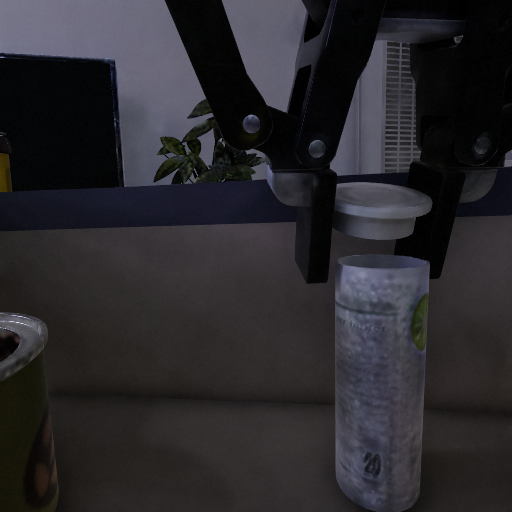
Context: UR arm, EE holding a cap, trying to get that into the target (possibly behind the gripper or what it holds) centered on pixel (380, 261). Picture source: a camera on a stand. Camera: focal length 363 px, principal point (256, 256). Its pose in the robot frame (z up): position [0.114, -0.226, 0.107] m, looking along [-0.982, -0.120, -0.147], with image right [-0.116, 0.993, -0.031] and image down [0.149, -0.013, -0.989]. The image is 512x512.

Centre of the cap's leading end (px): (370, 225)
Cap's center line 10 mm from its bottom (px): (374, 196)
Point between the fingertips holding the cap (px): (363, 271)
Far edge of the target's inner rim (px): (380, 254)
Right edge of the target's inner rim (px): (426, 261)
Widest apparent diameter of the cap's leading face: 84 px
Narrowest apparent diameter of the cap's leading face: 25 px
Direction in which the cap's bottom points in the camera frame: [-0.01, 0.91, 0.41]
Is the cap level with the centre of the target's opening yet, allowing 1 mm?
No
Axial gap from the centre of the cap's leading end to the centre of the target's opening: 11.8 mm
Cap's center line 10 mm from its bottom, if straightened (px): (370, 195)
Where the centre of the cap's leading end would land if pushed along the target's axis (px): (369, 259)
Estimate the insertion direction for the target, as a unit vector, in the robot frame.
[0.00, 0.00, -1.00]
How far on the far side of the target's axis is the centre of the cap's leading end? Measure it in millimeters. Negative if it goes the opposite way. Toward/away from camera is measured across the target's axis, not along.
3.3
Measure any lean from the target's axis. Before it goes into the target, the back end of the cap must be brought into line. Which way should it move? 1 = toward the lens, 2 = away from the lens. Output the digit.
2
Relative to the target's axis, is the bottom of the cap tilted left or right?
Left
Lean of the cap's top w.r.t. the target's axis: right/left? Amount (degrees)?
6.8° right
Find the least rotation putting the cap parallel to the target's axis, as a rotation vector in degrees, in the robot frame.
[4, -15, 0]
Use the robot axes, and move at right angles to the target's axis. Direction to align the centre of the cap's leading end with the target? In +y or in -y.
+y
